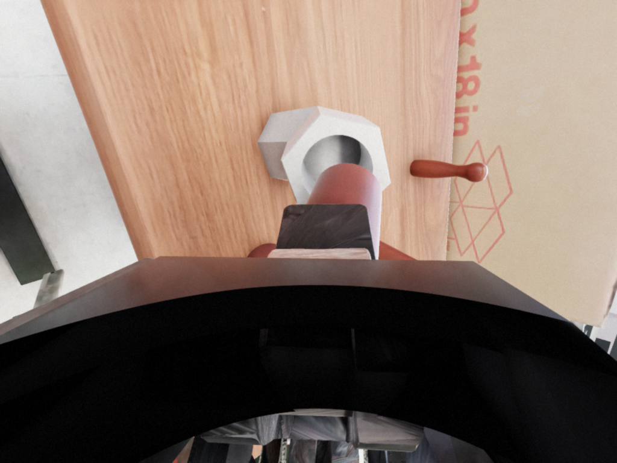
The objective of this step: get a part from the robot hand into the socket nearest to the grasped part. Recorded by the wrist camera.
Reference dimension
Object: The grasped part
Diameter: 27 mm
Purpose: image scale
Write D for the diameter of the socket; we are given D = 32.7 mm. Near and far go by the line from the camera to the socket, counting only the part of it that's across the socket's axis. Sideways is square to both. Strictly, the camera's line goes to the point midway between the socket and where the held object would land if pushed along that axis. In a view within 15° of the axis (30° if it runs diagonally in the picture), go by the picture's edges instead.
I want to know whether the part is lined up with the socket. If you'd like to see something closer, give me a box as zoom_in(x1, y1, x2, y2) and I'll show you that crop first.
zoom_in(240, 100, 400, 260)
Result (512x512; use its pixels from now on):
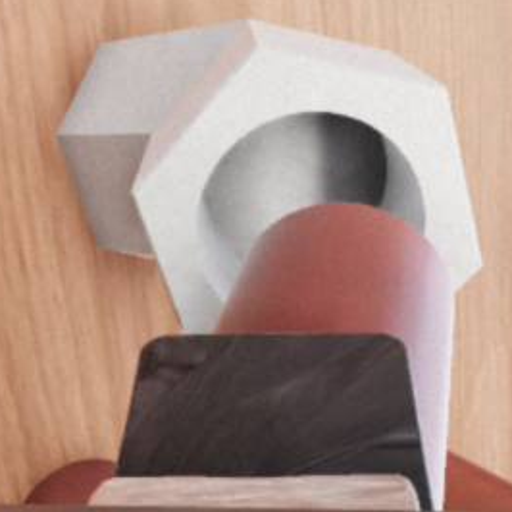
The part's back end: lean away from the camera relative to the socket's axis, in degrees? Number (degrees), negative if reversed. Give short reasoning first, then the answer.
Leading end at x=342, y=302
10 mm back along its center line: x=332, y=346
If it were straight, that would be at x=353, y=332
The difference has a component of 8.0 px away from the camera
At about 7.96 px/mm, that's 8.0 / 7.96 = 1.0 mm
Its back end leans asin(1.0 / 10) = 6° that way, so its leading end points toward the camera
Final answer: 6
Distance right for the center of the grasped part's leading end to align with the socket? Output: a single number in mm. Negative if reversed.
-1.2
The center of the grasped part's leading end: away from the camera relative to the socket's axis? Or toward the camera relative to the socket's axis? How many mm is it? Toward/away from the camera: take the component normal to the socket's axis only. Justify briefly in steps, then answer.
Leading end at x=342, y=302, socket at x=310, y=230
Gap along the axis ≈ 20.3 mm
Pushed straight in, it lands at x=326, y=253
Its miss has a component of 26.8 px away from the camera
Scale that way ≈ 6.75 px/mm
Offset = 26.8 / 6.75 = 4.0 mm
Final answer: away, 4.0 mm
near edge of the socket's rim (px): x=273, y=118
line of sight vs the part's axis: 31°
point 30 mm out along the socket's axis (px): x=333, y=303
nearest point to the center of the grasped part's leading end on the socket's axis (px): x=324, y=276
